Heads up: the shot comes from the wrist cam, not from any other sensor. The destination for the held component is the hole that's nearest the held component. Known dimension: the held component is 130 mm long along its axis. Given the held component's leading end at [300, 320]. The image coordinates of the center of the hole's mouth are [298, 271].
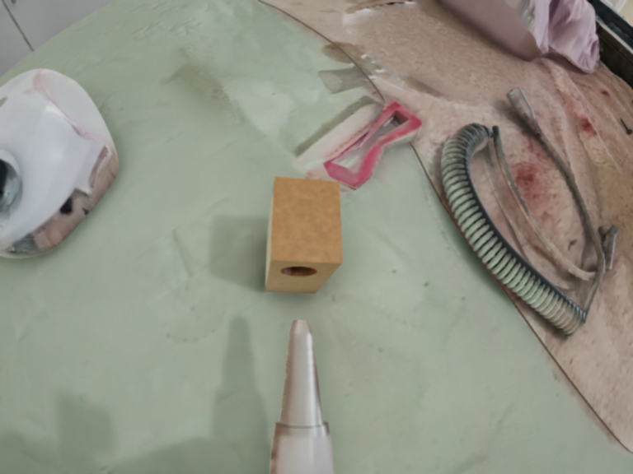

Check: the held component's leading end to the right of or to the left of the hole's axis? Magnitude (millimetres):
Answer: 0.8 mm right
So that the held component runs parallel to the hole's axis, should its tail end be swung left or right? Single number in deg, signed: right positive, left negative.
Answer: 0
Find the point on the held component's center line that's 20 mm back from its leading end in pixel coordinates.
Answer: [300, 379]
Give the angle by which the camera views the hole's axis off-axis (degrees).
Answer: 74
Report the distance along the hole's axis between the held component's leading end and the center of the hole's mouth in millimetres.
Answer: 18.2 mm
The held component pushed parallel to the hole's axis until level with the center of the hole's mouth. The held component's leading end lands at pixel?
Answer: [300, 269]
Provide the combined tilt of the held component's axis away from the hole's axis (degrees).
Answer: 1
